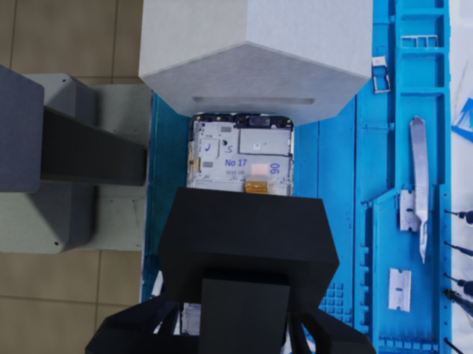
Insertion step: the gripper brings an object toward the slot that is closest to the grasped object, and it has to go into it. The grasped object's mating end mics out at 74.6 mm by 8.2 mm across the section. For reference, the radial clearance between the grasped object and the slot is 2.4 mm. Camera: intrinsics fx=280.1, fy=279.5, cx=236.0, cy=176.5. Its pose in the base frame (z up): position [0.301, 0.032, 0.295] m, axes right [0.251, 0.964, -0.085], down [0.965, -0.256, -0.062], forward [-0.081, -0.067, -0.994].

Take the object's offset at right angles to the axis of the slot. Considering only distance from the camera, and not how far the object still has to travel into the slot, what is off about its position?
It is too far from the camera
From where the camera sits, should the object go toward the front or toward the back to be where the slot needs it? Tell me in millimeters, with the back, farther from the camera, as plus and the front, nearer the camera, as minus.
-18.4 mm
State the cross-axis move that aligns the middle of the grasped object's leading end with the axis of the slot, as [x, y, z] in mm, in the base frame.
[2.4, 7.6, 18.0]
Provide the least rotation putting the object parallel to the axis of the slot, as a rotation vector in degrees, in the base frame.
[0, 0, 0]
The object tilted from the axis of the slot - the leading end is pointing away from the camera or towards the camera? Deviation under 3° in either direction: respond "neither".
neither
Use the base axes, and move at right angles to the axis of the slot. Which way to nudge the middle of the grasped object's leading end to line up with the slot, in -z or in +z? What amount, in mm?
+z, 18.0 mm
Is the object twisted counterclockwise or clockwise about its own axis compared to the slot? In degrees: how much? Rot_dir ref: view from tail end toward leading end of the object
Clockwise, 5°
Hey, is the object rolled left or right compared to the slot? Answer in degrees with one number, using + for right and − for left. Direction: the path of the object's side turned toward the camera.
5
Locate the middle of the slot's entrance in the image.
(252, 100)
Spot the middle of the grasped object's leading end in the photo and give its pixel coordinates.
(242, 113)
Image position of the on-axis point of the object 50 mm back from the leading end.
(239, 183)
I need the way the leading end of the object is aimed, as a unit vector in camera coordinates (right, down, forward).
[0.04, -1.00, 0.05]
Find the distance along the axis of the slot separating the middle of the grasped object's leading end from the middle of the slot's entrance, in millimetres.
3.9 mm
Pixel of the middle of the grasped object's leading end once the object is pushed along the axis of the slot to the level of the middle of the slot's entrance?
(242, 108)
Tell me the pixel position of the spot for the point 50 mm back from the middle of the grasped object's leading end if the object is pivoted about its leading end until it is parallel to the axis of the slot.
(238, 183)
